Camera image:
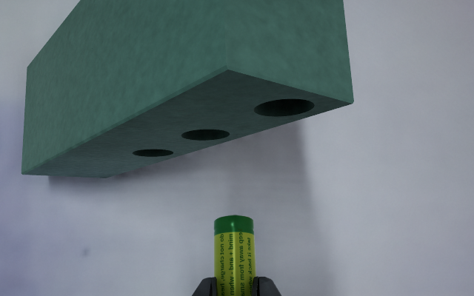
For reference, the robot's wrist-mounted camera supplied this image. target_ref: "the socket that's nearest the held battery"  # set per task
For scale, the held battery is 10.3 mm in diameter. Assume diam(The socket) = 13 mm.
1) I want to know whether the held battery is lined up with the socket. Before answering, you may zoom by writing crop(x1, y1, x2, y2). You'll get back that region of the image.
crop(70, 16, 350, 296)
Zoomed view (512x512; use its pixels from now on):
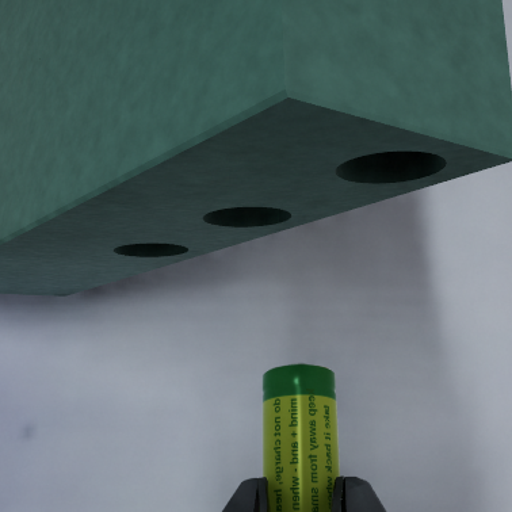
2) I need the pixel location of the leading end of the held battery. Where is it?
[298, 365]
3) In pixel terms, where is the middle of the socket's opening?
[247, 217]
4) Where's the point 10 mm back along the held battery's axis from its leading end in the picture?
[300, 437]
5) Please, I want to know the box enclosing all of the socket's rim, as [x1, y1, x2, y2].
[202, 206, 291, 227]
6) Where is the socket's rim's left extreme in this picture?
[202, 219]
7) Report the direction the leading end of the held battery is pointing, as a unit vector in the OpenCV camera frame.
[-0.03, -0.91, 0.42]
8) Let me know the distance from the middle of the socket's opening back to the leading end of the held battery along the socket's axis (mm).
21.8 mm
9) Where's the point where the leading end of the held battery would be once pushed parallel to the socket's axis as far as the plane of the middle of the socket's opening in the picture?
[291, 215]
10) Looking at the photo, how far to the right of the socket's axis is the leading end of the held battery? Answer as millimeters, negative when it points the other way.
6.5
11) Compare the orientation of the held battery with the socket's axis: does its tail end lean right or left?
left
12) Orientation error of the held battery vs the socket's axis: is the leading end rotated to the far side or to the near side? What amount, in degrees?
far side, 14 degrees
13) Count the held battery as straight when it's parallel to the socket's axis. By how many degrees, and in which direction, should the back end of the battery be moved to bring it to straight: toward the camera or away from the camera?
14°, away from the camera
